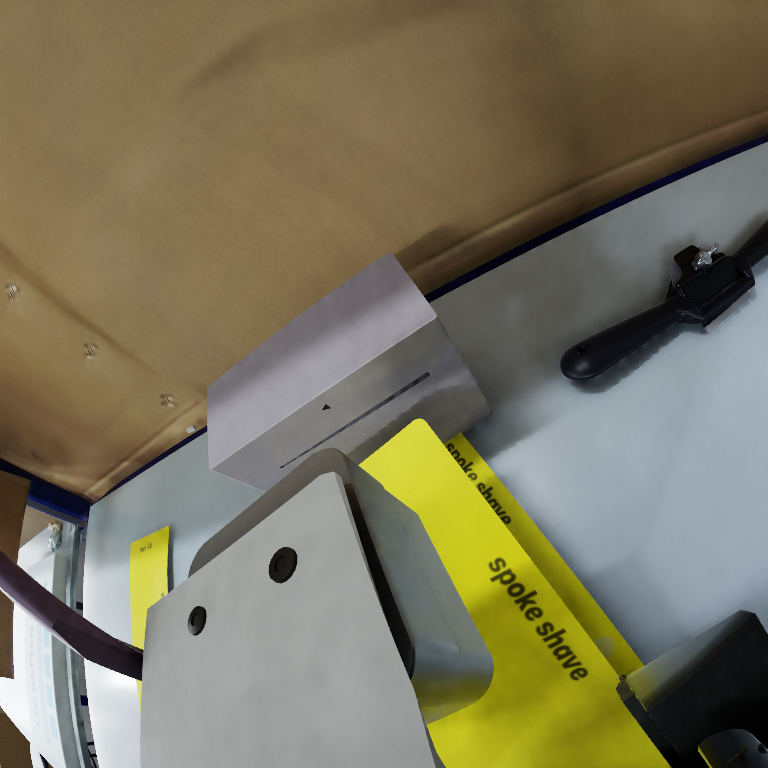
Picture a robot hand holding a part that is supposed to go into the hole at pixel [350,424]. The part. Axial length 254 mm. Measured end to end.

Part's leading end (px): [344, 476]
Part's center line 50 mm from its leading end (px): [414, 588]
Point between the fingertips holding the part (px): [533, 750]
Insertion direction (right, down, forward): [-0.31, -0.71, 0.64]
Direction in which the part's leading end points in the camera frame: [-0.51, -0.68, 0.53]
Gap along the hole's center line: 20 mm
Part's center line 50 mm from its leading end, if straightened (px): [386, 599]
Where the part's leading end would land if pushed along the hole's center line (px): [332, 436]
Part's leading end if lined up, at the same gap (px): [363, 465]
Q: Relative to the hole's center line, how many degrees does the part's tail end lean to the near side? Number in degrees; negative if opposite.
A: -5
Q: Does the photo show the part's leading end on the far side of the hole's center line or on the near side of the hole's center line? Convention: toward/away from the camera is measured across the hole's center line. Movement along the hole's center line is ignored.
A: Far side
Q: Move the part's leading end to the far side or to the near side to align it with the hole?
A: Near side
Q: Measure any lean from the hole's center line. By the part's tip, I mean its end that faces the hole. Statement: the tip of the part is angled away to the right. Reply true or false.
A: false
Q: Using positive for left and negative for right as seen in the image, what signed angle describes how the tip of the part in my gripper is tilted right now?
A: 12°
